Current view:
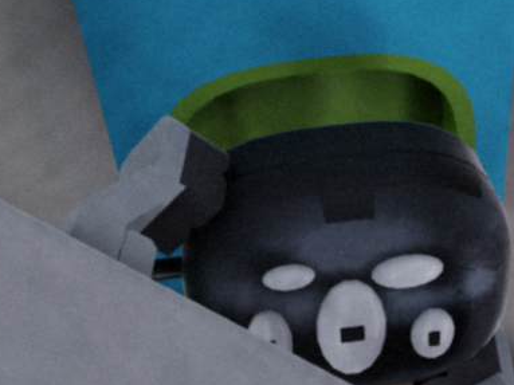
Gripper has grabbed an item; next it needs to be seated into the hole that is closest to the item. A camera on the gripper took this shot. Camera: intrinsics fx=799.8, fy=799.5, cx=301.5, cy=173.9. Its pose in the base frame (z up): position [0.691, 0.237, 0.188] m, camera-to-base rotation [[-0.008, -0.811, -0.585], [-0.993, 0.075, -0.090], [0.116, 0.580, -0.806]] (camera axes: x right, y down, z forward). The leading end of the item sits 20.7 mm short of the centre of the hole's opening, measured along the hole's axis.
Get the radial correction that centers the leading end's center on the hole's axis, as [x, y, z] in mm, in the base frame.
[-1.0, 0.8, 0.0]

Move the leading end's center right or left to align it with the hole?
Left

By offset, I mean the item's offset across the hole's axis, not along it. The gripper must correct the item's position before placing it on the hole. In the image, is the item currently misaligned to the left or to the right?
To the right

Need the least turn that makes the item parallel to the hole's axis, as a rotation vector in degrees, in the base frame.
[1, -2, 0]

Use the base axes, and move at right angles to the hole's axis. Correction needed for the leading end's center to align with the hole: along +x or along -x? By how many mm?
-x, 1 mm

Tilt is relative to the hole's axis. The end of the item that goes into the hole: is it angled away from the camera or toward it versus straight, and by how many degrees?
Away from the camera, 3°

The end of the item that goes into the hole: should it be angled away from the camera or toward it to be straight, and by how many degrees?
Toward the camera, 3°

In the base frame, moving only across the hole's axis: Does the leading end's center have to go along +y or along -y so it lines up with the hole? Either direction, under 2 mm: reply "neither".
neither

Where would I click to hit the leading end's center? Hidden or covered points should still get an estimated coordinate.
[336, 226]

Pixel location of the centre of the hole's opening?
[319, 175]

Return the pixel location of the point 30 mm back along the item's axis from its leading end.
[356, 320]

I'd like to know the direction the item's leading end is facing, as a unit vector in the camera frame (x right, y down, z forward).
[-0.10, -0.55, 0.83]

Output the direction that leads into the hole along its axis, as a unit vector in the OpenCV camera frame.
[-0.12, -0.58, 0.81]

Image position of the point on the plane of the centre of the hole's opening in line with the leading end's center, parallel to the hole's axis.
[323, 172]
